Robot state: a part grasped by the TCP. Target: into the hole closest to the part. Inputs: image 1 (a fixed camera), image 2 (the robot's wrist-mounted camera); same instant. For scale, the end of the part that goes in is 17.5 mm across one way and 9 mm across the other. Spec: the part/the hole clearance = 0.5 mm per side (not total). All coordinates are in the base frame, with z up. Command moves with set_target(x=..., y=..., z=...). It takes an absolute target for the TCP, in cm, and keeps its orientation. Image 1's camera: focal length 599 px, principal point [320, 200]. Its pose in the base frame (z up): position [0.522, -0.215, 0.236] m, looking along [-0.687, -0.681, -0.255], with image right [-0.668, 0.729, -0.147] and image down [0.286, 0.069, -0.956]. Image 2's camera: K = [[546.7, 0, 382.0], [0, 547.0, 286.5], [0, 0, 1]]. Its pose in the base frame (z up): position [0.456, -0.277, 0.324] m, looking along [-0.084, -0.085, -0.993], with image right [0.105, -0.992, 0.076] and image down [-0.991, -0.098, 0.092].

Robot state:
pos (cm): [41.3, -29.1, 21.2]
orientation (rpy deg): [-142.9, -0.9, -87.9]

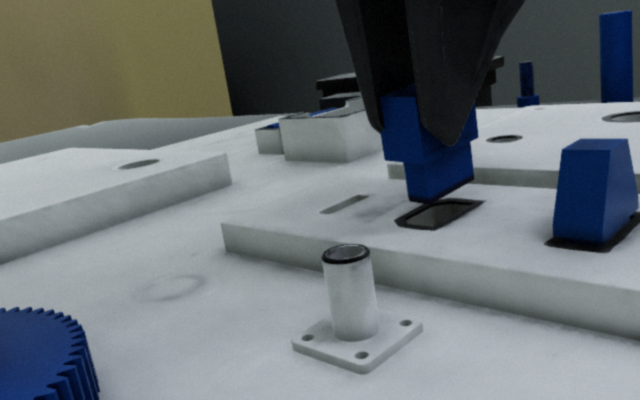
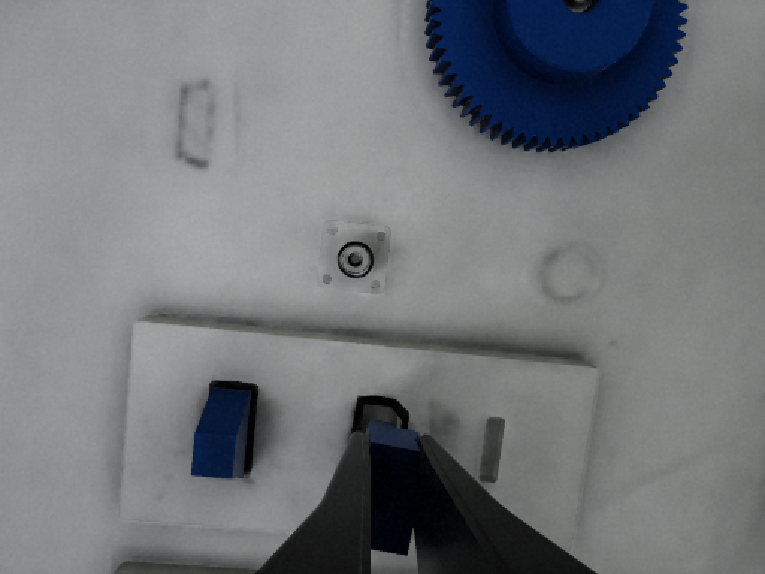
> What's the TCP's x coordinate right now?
41.3 cm
